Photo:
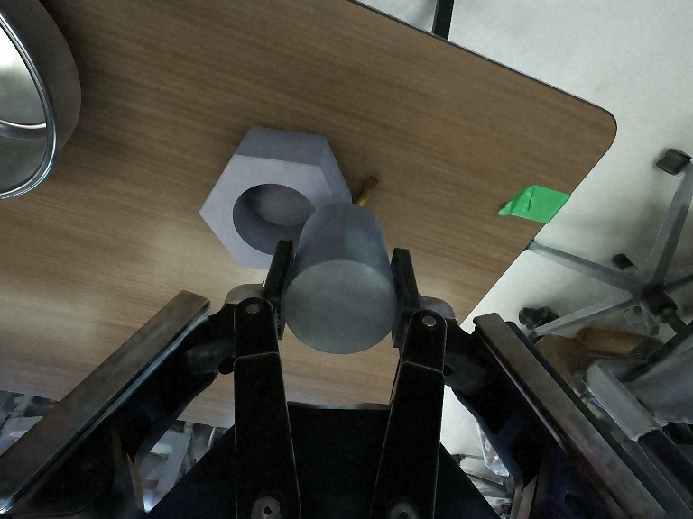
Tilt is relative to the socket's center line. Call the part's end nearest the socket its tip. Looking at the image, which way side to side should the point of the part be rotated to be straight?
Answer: Left

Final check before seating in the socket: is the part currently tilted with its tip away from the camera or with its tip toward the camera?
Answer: It is tilted with its tip 11° away from the camera.

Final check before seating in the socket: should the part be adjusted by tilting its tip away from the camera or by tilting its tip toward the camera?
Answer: It should be adjusted by tilting its tip 11° toward the camera.

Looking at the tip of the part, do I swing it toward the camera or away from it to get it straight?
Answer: Toward

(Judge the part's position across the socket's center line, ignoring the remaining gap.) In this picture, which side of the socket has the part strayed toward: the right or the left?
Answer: It has strayed toward the right.

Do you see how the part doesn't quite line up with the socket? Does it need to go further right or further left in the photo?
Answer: It needs to go further left.

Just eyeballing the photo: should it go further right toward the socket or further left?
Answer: It should go further left.
